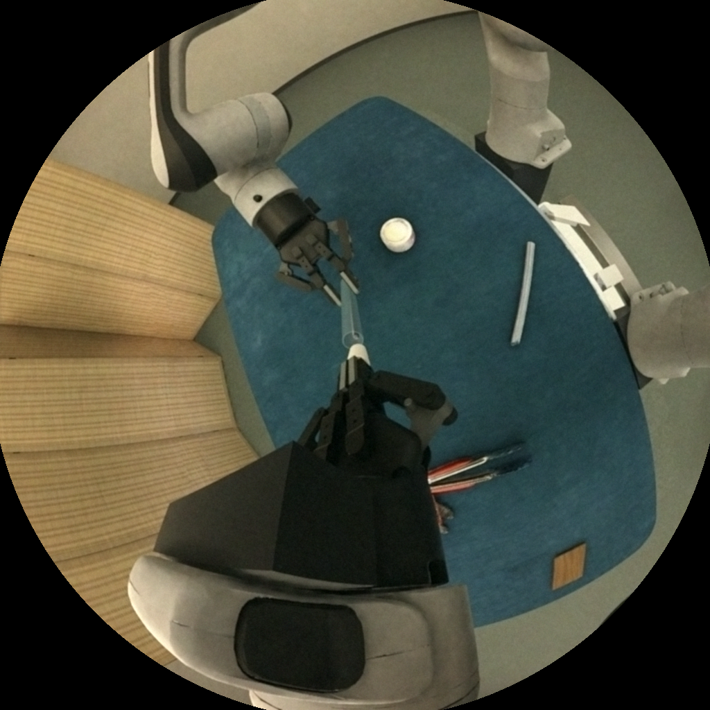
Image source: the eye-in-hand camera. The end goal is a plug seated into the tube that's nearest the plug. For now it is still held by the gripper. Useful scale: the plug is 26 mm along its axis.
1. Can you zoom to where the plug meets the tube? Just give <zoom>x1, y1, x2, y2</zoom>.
<zoom>310, 280, 410, 380</zoom>
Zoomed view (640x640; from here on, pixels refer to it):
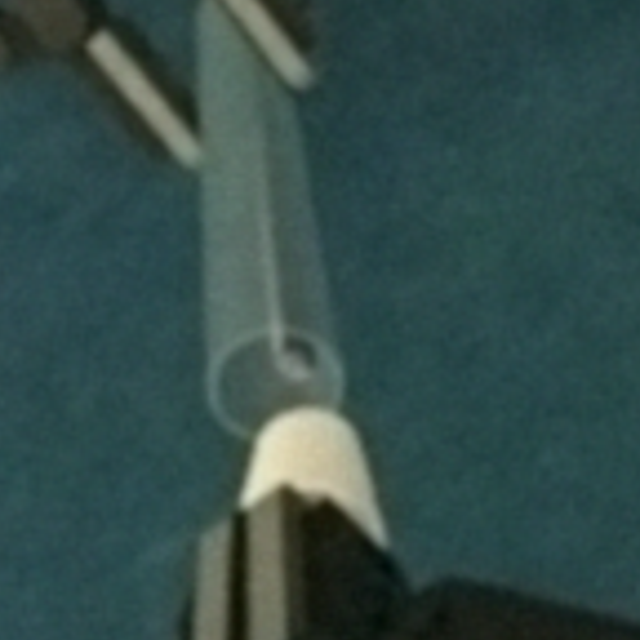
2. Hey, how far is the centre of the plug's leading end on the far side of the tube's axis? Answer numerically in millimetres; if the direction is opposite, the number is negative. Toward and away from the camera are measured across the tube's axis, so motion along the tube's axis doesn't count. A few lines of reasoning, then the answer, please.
Leading end at (308, 451), tube at (276, 387)
Gap along the axis ≈ 12.6 mm
Pushed straight in, it lands at (303, 408)
Its miss has a component of 23.3 px away from the camera
Scale that way ≈ 5.52 px/mm
Offset = 23.3 / 5.52 = 4.2 mm
Answer: 4.2
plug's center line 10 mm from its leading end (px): (308, 487)
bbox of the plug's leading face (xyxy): [257, 406, 360, 493]
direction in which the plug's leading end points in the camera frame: [0.01, -0.54, 0.84]
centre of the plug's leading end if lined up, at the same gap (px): (280, 430)
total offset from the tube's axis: 5.7 mm
